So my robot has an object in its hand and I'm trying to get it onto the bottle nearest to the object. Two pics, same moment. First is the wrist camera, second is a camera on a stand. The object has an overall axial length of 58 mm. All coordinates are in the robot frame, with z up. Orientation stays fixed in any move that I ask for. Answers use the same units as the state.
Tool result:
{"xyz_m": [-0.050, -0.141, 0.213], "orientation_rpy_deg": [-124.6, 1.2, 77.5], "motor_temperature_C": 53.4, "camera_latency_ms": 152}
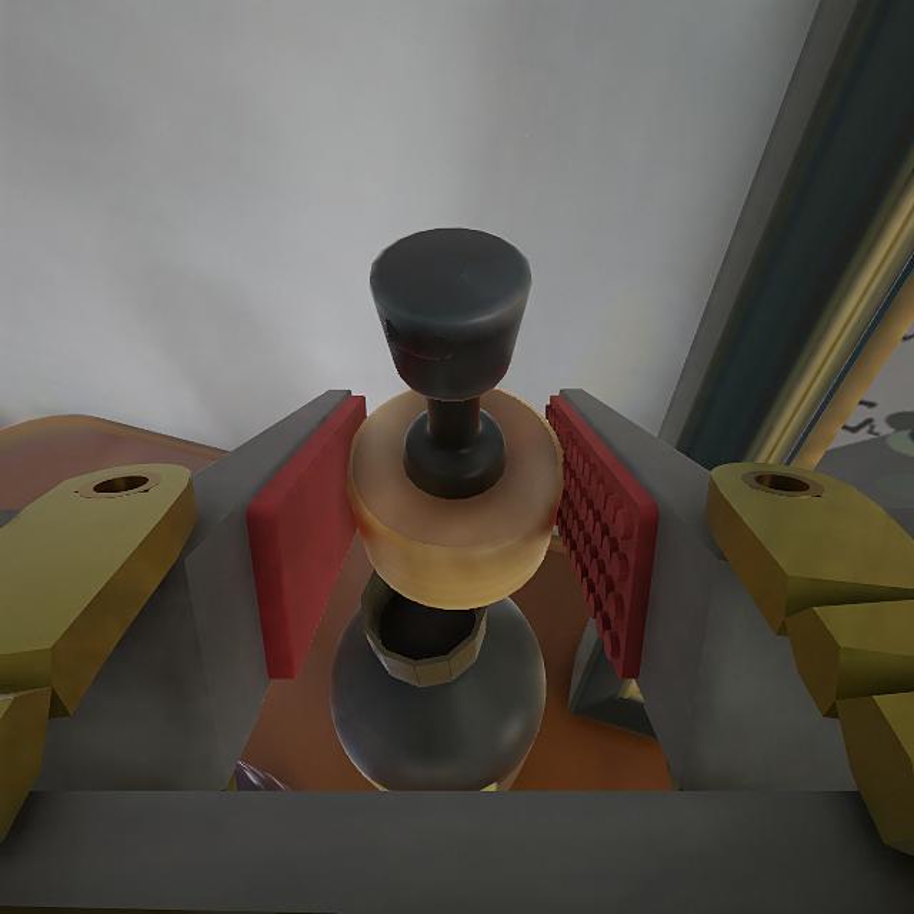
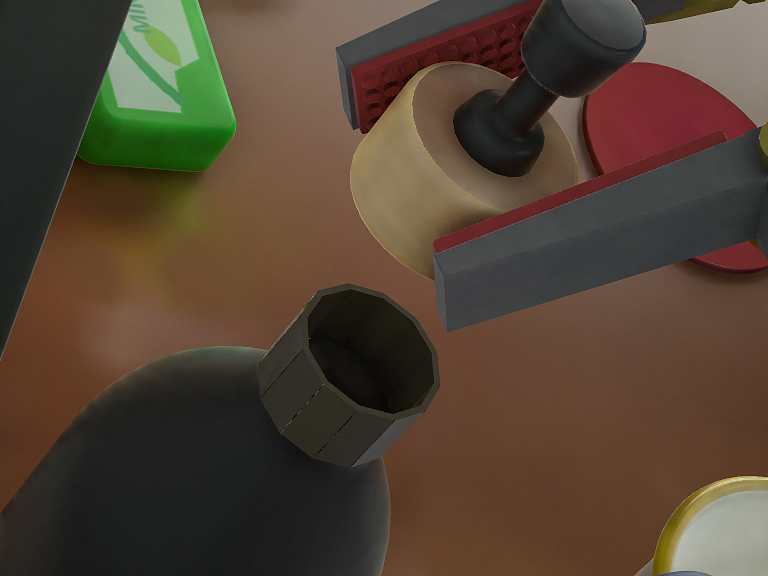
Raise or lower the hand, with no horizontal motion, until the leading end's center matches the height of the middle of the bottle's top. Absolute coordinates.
[-0.050, -0.141, 0.178]
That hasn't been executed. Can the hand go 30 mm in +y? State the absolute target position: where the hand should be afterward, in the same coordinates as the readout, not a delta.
[-0.050, -0.111, 0.213]
